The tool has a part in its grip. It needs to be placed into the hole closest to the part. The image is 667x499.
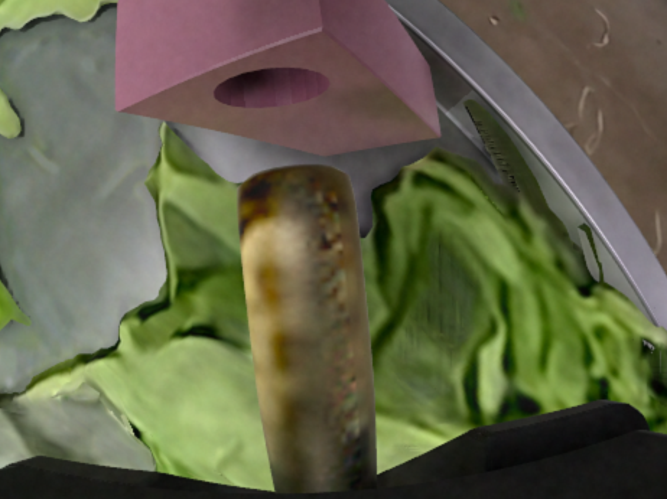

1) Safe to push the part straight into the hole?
Not yet. Swing the part's rear end 4.6° away from the viewer, pivoting on its leading end. Shift the part 2.8 mm to the left and 2.4 mm away from the viewer. Then guide it straight in.
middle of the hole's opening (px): x=271, y=90
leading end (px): x=292, y=175
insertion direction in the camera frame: [-0.10, -0.99, -0.03]
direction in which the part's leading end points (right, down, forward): [-0.11, -0.99, 0.04]
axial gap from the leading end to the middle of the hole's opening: 21.1 mm
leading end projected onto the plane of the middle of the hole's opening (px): x=283, y=85
